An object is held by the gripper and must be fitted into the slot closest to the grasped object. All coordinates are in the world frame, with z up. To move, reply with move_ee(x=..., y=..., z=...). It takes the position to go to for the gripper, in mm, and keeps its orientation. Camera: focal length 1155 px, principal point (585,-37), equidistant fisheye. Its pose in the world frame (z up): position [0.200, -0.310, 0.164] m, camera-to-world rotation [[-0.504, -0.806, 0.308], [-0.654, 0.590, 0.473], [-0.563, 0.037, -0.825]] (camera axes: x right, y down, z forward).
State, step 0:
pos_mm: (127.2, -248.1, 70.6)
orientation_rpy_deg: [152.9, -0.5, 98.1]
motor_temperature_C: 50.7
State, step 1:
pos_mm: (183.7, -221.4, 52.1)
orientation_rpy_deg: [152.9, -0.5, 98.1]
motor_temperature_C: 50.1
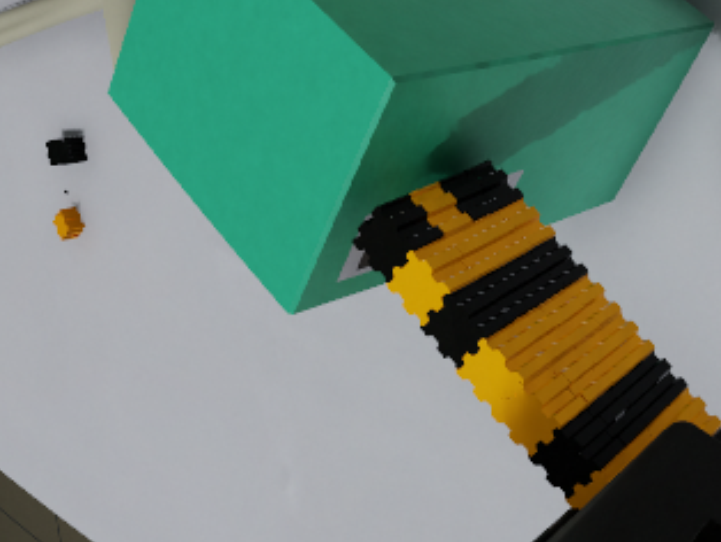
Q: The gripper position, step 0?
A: (127.2, -248.1, 70.6)
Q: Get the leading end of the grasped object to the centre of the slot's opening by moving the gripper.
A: move_ee(x=182.6, y=-211.9, z=42.3)
